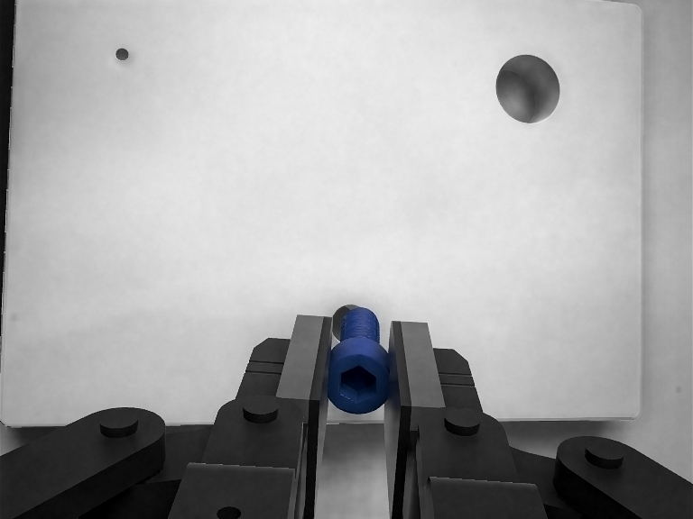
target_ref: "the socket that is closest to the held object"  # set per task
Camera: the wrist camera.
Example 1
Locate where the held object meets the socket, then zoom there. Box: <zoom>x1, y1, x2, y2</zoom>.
<zoom>300, 270, 440, 410</zoom>
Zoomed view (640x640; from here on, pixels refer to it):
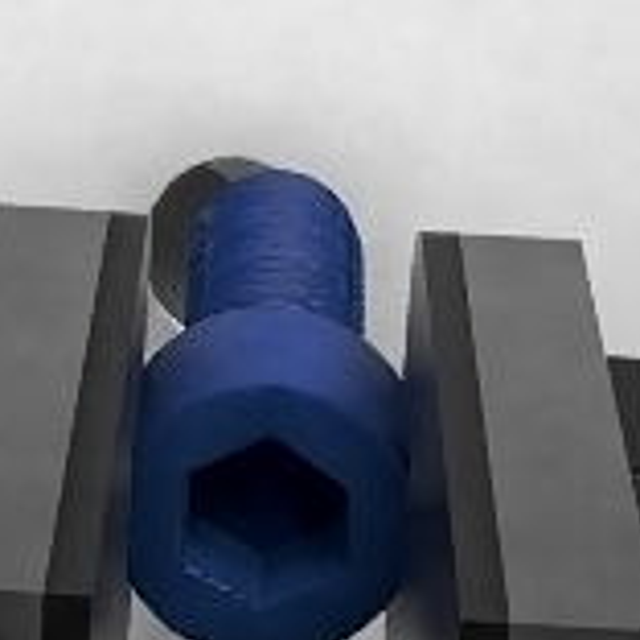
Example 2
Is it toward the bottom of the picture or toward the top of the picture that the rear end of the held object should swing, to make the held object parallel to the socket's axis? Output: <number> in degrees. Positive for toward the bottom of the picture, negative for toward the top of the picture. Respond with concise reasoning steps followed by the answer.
Leading end at (277, 249)
20 mm back along its center line: (269, 436)
If it were straight, that would be at (388, 265)
The difference has a component of 173.2 px toward the bottom of the picture
At about 23.54 px/mm, that's 173.2 / 23.54 = 7.4 mm
Its rear end leans asin(7.4 / 20) = 22° that way, so its leading end points toward the top of the picture
Answer: -22
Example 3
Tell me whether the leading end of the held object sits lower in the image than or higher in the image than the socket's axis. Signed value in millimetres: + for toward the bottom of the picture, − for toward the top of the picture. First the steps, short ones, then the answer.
Leading end at (277, 249), socket at (231, 250)
Gap along the axis ≈ 9.7 mm
Pushed straight in, it lands at (232, 243)
Its miss has a component of 6.9 px toward the top of the picture
Scale that way ≈ 19.94 px/mm
Offset = 6.9 / 19.94 = 0.3 mm
Answer: -0.3
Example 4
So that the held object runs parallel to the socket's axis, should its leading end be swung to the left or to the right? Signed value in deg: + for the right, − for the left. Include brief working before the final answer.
Leading end at (277, 249)
20 mm back along its center line: (269, 436)
If it were straight, that would be at (388, 265)
The difference has a component of 107.8 px to the left
At about 22.56 px/mm, that's 107.8 / 22.56 = 4.8 mm
Its rear end leans asin(4.8 / 20) = 14° that way, so its leading end points to the right
Answer: -14
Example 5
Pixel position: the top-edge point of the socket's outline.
(231, 160)
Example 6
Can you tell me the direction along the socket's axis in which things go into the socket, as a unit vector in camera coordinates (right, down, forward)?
[-0.22, 0.04, 0.97]
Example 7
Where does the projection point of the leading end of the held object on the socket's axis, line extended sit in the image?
(276, 256)
